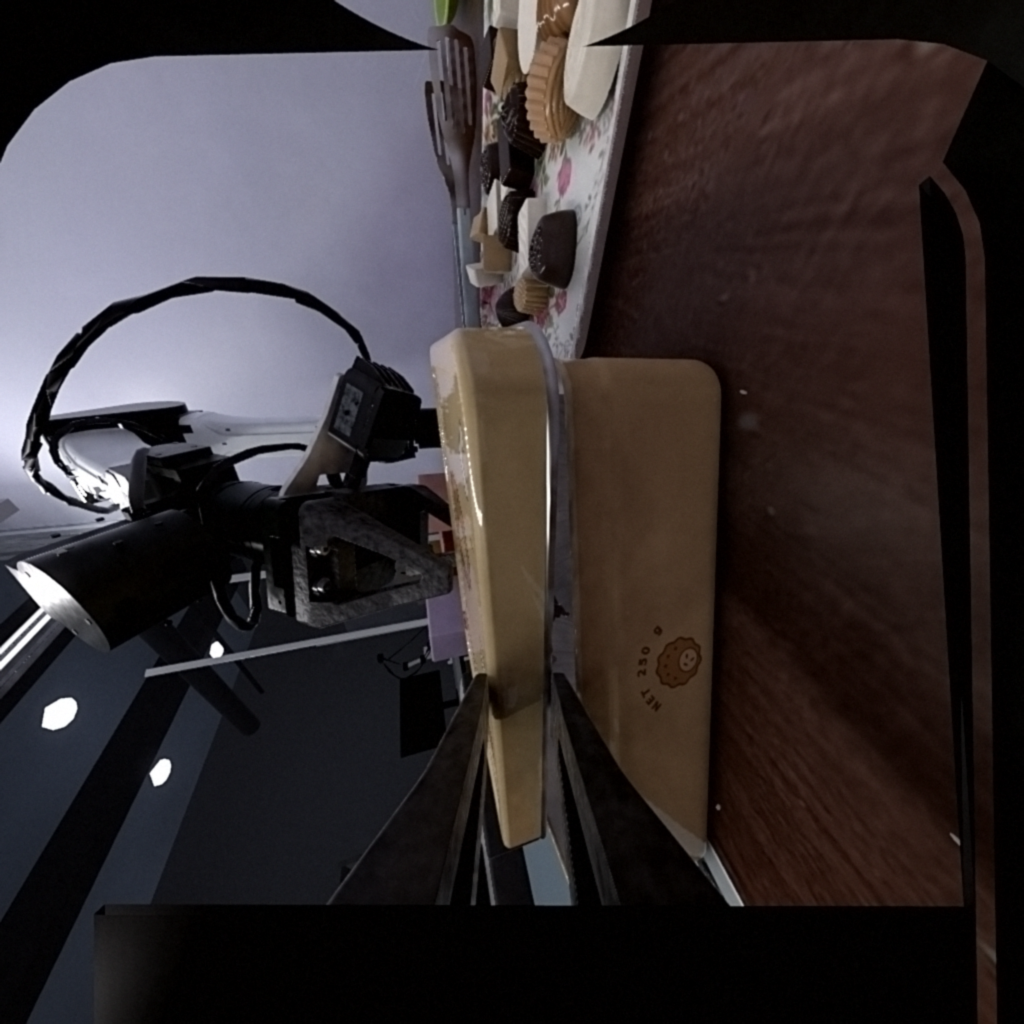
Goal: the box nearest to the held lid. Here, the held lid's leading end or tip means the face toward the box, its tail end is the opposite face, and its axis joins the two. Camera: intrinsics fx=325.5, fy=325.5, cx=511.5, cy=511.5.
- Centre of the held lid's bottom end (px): (502, 580)
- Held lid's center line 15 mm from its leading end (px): (469, 587)
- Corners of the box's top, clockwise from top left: (480, 413), (565, 340), (588, 939), (503, 703)
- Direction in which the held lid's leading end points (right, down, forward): [0.97, -0.14, 0.22]
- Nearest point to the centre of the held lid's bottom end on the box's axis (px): (504, 609)
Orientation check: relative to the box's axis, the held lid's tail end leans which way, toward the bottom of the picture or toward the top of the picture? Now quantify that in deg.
Down, 1°
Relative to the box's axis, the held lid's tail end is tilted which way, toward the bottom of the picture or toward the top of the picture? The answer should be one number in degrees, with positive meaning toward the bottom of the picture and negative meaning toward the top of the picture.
1
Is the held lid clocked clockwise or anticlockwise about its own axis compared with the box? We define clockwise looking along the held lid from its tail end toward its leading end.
Clockwise
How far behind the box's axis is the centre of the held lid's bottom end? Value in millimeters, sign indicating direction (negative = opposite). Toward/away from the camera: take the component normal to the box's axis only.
-5.0
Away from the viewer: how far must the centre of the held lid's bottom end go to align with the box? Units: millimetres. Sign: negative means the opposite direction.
5.0
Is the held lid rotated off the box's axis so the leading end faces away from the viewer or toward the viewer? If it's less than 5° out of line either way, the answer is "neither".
neither
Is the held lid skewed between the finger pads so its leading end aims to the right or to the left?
Right
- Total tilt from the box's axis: 3°
